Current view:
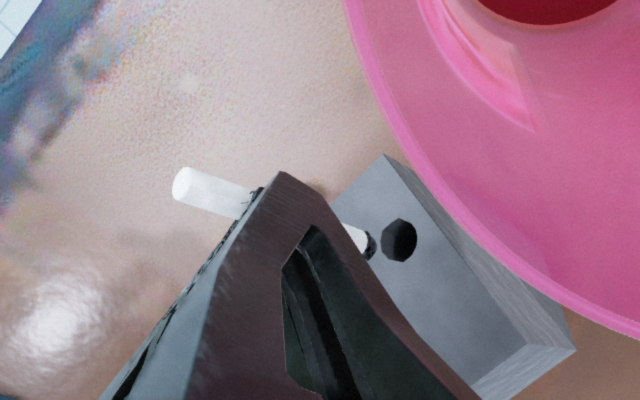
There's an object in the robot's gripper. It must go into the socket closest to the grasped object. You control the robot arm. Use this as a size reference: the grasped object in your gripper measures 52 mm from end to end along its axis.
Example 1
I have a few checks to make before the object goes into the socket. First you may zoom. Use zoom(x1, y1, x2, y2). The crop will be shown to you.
zoom(330, 190, 490, 350)
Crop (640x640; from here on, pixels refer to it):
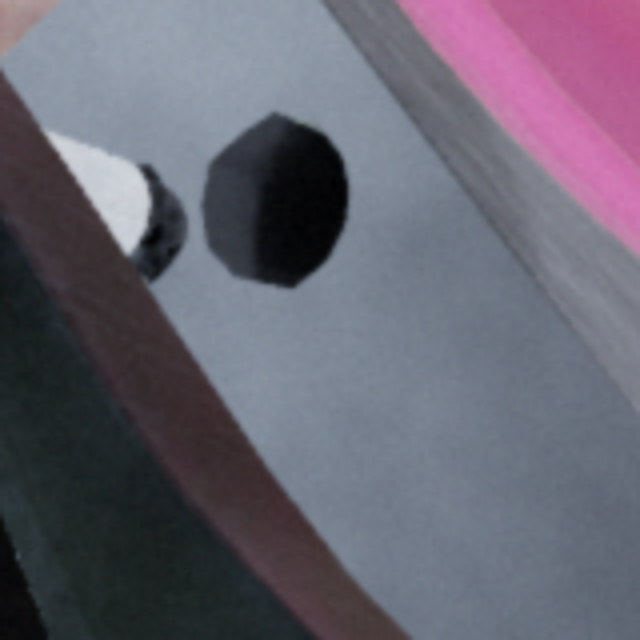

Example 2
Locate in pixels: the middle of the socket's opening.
(278, 200)

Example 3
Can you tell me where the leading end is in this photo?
(172, 236)

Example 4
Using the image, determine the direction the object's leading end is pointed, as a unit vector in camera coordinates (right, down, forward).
[0.74, 0.28, 0.61]

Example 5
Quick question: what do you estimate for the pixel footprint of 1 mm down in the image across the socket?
15.3

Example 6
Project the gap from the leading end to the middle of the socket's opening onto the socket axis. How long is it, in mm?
16.0 mm

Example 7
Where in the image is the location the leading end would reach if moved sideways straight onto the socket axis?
(152, 153)

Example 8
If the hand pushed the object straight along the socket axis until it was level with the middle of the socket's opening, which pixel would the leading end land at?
(298, 277)

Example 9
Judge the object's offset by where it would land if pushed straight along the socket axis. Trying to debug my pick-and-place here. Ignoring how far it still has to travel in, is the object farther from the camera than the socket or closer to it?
Closer

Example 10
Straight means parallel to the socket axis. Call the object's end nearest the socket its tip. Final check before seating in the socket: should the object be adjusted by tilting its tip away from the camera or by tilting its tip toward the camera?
It should be adjusted by tilting its tip 14° away from the camera.

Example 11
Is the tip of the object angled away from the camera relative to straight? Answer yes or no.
no
